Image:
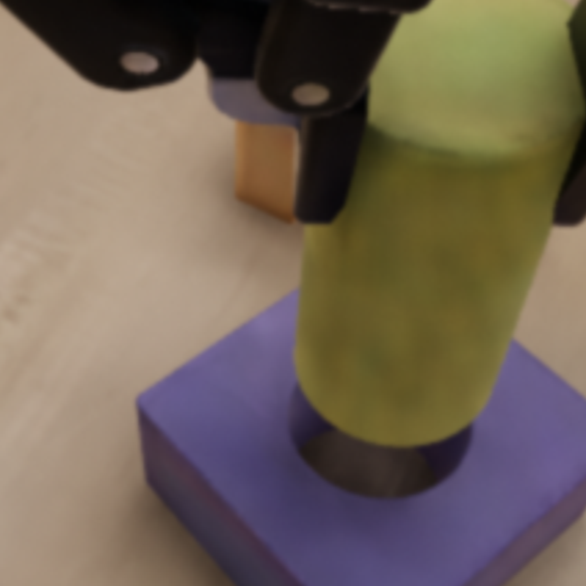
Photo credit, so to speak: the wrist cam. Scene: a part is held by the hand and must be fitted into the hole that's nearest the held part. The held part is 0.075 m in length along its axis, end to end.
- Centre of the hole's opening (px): (379, 416)
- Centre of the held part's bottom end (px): (393, 360)
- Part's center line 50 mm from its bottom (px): (433, 181)
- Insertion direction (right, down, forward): [0.00, 0.58, 0.81]
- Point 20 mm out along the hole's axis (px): (390, 363)
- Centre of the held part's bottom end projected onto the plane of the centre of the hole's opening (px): (377, 432)
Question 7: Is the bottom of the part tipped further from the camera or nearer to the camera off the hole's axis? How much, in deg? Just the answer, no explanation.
Further, 1 deg
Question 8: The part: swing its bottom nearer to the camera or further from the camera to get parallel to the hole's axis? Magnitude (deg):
Nearer, 1 deg
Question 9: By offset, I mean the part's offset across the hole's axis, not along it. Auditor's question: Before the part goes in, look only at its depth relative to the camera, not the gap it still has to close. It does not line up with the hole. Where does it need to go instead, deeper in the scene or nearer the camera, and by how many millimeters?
Deeper in the scene, 4.0 mm
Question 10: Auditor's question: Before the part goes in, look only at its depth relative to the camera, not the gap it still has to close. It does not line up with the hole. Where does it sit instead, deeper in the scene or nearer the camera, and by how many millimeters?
Nearer the camera, 4.0 mm
